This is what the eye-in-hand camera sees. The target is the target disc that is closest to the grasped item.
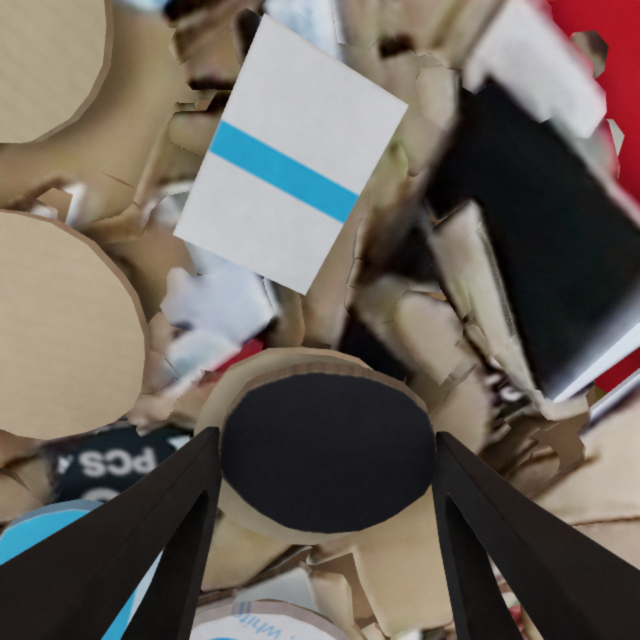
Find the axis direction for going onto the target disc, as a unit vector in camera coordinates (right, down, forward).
[0.02, -0.35, 0.94]
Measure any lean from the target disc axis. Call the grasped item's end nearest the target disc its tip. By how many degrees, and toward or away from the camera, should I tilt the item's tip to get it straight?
6.8 degrees, away from the camera.
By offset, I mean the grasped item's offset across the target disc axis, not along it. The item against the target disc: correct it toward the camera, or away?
away
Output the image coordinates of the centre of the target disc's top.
(302,456)
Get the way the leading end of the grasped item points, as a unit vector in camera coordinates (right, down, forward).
[0.03, -0.46, 0.89]
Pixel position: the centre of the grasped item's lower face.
(327,449)
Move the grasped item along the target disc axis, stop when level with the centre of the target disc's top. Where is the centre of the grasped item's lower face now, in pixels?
(327,440)
